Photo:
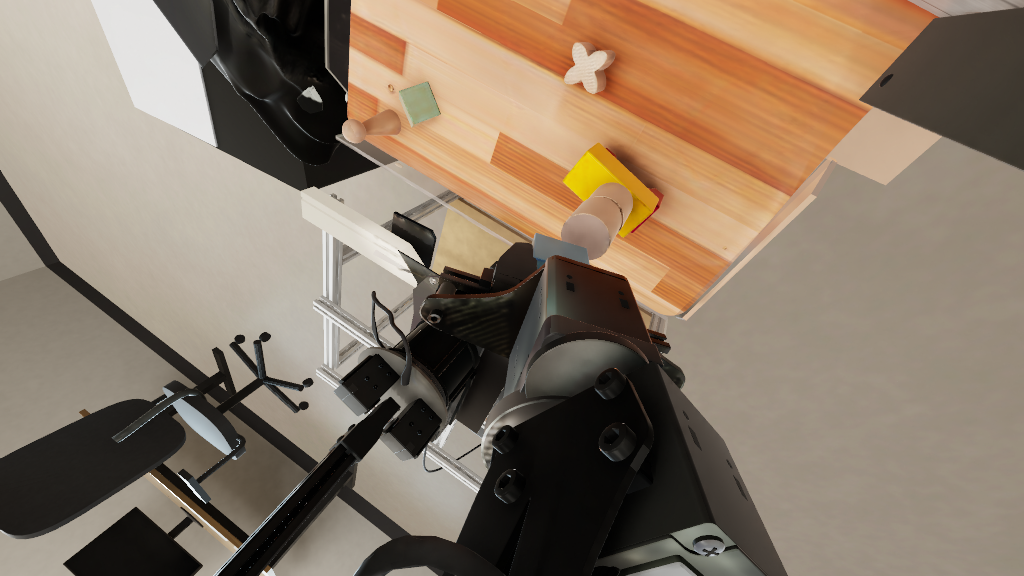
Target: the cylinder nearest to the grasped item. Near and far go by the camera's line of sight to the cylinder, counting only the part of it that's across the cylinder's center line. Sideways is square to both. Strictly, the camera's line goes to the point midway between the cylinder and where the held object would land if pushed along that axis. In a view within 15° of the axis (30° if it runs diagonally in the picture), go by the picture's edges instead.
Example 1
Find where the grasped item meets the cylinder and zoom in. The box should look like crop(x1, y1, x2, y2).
crop(520, 180, 660, 320)
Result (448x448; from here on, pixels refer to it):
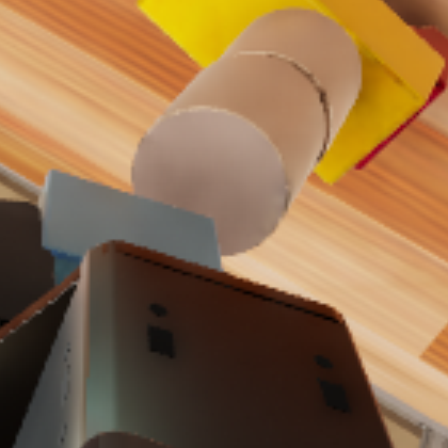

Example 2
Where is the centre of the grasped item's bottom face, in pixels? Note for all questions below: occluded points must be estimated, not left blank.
(102, 267)

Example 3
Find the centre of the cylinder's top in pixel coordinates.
(207, 185)

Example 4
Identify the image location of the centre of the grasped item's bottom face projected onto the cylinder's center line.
(168, 239)

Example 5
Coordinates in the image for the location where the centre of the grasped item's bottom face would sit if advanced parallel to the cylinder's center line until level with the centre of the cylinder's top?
(144, 214)

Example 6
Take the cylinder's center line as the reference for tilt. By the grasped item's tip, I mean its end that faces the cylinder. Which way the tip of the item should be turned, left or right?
It should be turned to the right.

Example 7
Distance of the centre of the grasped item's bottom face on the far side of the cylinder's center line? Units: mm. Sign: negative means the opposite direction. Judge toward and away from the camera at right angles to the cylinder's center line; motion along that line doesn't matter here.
+12.4

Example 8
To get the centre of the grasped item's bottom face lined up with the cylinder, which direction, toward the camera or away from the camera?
Toward

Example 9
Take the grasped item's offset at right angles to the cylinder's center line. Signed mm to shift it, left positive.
-5.9 mm

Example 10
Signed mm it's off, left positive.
5.9 mm

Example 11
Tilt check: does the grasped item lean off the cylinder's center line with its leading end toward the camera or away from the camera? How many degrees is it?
Away, 11.2°

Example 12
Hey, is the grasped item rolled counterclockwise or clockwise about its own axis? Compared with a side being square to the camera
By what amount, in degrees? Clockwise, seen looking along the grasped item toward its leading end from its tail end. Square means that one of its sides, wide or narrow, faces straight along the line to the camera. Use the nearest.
Clockwise, 18.5°
